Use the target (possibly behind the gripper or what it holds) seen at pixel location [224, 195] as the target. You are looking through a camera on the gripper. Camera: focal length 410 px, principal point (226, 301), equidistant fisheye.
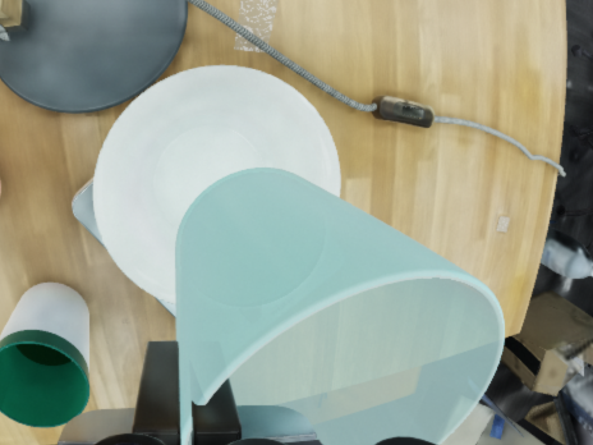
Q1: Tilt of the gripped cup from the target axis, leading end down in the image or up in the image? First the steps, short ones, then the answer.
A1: Leading end at (254, 242)
50 mm back along its center line: (308, 331)
If it were straight, that would be at (312, 309)
The difference has a component of 22.3 px down in the image
At about 3.36 px/mm, that's 22.3 / 3.36 = 6.6 mm
Its back end leans asin(6.6 / 50) = 8° that way, so its leading end points up in the image
Answer: up
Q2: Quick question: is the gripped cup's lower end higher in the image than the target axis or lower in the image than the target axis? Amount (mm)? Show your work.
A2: Leading end at (254, 242), target at (224, 195)
Gap along the axis ≈ 108.0 mm
Pushed straight in, it lands at (201, 183)
Its miss has a component of 13.8 px up in the image
Scale that way ≈ 1.6 px/mm
Offset = 13.8 / 1.6 = 8.6 mm
Answer: higher, 8.6 mm
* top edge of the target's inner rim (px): (224, 69)
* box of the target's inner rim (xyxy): [97, 70, 337, 306]
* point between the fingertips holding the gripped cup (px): (184, 386)
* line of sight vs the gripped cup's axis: 33°
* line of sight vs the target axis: 19°
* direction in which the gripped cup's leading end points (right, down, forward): [-0.23, -0.57, 0.79]
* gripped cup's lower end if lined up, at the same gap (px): (290, 261)
